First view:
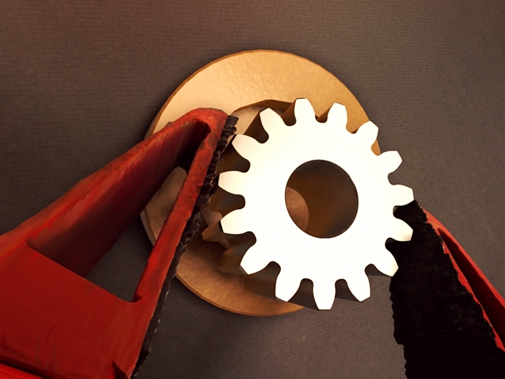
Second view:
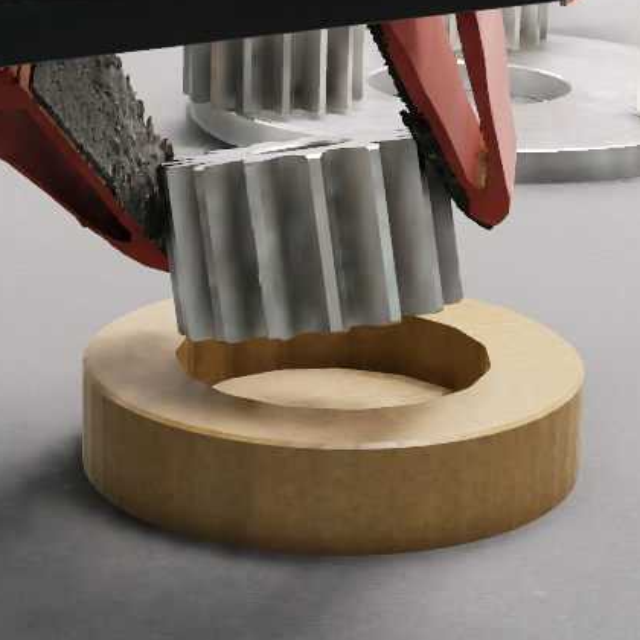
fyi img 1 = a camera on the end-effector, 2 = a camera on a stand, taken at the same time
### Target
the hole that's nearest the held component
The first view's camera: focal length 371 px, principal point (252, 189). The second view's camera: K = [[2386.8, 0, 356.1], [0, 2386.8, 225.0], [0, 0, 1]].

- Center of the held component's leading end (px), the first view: (280, 214)
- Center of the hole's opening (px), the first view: (278, 183)
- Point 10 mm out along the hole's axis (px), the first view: (295, 183)
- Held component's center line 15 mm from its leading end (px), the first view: (302, 206)
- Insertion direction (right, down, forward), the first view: [-0.37, -0.01, 0.93]
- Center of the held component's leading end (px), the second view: (321, 316)
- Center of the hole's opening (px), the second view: (333, 354)
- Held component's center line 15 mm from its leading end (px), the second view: (308, 215)
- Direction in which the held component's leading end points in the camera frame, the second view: [0.13, 0.99, 0.10]
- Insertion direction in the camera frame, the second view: [-0.03, 0.96, 0.27]
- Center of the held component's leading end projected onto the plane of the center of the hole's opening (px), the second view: (320, 373)
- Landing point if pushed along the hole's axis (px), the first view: (267, 212)

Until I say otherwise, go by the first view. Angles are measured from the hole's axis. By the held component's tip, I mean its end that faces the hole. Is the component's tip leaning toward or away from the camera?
It's leaning away from the camera.

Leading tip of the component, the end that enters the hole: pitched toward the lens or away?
Away

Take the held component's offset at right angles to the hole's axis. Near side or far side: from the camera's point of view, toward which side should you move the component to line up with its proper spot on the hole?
Far side

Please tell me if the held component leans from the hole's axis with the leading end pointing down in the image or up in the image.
Down

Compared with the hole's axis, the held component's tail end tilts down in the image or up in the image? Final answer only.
Up

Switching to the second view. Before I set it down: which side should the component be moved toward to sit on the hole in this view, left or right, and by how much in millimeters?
Right, 2.0 millimeters

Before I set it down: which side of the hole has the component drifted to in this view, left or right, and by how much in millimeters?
Left, 2.0 millimeters

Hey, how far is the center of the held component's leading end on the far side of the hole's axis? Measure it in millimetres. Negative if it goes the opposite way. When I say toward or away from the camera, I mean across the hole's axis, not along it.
-8.6

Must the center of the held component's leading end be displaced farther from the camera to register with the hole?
Yes
